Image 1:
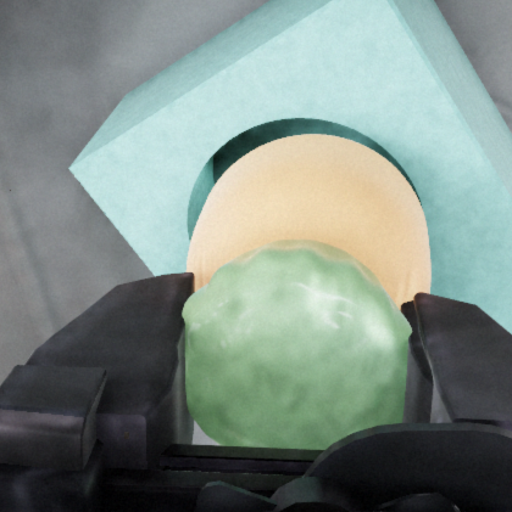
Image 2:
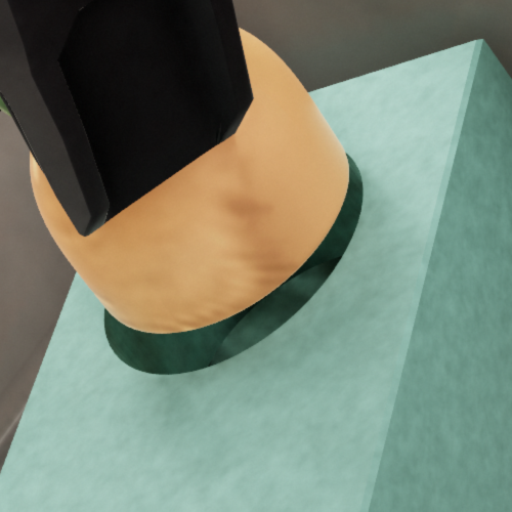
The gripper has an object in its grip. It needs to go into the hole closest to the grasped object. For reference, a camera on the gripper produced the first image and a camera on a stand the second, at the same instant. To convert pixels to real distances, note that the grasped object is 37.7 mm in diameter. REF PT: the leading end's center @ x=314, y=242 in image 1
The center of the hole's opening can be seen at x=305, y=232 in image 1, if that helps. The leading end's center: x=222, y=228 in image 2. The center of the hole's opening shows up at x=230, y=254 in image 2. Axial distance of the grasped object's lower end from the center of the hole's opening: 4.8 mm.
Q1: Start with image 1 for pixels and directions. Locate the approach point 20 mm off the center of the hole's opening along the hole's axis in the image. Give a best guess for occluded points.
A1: x=290, y=293
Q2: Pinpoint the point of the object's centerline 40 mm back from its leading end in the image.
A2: x=292, y=374
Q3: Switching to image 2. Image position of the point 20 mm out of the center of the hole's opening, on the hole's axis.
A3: x=145, y=151
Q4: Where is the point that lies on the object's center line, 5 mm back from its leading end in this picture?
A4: x=203, y=201
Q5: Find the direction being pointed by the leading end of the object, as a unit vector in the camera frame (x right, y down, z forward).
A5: [0.51, 0.71, 0.48]
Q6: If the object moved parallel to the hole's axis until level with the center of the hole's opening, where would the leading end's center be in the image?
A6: x=242, y=253
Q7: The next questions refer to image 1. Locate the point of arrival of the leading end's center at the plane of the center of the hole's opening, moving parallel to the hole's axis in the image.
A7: x=317, y=229
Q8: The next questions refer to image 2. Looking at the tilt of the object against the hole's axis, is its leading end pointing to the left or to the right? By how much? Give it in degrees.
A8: Left, 4°
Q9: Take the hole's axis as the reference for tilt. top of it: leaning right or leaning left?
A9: right
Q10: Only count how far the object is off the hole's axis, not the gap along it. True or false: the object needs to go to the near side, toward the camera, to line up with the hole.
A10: False
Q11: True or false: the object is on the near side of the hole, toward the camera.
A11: True
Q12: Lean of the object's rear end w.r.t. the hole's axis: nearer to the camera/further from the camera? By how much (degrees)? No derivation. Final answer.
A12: Nearer, 1°
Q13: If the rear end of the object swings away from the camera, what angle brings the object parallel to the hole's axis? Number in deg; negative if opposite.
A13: 1
